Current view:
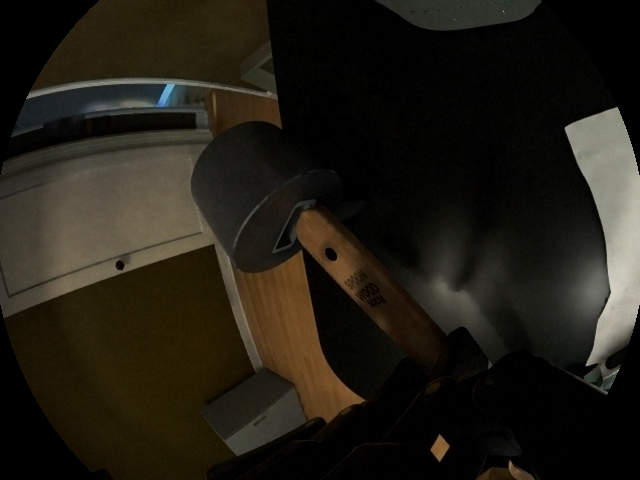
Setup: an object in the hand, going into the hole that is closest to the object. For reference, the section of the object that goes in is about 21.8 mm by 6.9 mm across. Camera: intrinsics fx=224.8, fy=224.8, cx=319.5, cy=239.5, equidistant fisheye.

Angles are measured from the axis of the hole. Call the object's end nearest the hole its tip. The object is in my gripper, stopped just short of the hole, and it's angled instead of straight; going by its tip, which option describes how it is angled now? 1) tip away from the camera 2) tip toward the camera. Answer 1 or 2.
2
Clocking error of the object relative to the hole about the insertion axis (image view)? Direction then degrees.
CCW 12 deg
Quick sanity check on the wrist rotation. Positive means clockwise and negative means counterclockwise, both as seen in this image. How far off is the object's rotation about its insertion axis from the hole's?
-12°
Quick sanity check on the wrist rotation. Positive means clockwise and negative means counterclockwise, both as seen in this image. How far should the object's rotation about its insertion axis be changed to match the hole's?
12°
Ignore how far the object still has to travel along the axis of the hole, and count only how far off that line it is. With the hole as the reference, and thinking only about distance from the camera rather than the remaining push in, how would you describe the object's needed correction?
Further from the camera
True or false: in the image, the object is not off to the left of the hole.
True
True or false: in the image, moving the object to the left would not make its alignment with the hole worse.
True
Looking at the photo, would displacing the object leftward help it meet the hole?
Yes
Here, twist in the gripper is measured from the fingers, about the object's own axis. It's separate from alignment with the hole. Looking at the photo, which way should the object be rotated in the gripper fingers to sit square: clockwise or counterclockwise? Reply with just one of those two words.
clockwise
